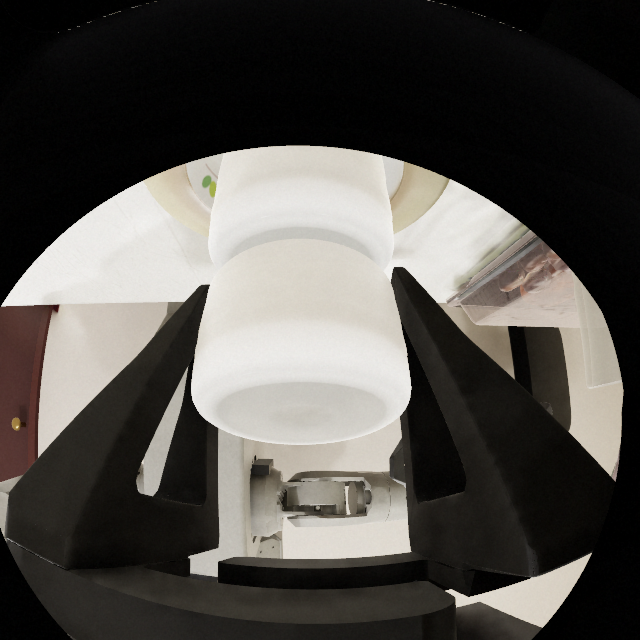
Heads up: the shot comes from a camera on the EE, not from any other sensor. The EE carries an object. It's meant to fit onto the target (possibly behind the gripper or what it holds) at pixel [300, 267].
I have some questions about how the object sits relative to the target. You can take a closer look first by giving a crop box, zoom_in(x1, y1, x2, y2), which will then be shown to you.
zoom_in(150, 150, 480, 480)
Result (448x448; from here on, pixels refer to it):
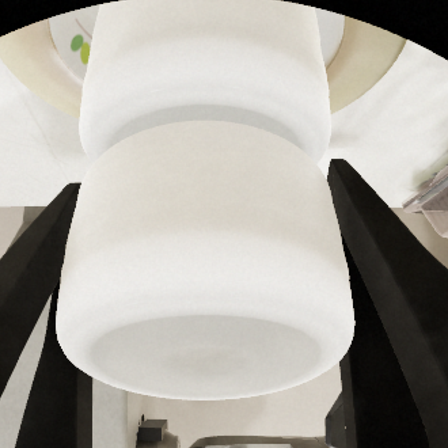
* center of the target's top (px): (204, 158)
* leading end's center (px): (204, 220)
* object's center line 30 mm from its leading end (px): (205, 355)
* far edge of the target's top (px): (204, 202)
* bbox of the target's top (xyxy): [82, 87, 326, 202]
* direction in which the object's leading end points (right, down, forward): [-0.04, -0.80, 0.60]
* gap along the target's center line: 11.1 mm
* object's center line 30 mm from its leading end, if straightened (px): (205, 365)
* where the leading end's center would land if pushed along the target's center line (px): (205, 172)
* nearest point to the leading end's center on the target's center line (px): (204, 209)
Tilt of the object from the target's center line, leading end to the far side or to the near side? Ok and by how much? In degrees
far side, 20 degrees
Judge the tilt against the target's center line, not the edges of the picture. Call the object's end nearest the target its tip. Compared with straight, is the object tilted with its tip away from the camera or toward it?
It's tilted with its tip away from the camera.
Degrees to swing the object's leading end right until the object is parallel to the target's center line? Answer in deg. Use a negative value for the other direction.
0
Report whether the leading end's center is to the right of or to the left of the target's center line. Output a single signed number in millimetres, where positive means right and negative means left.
+0.1
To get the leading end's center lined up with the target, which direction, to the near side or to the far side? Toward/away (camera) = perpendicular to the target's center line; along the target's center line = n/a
near side
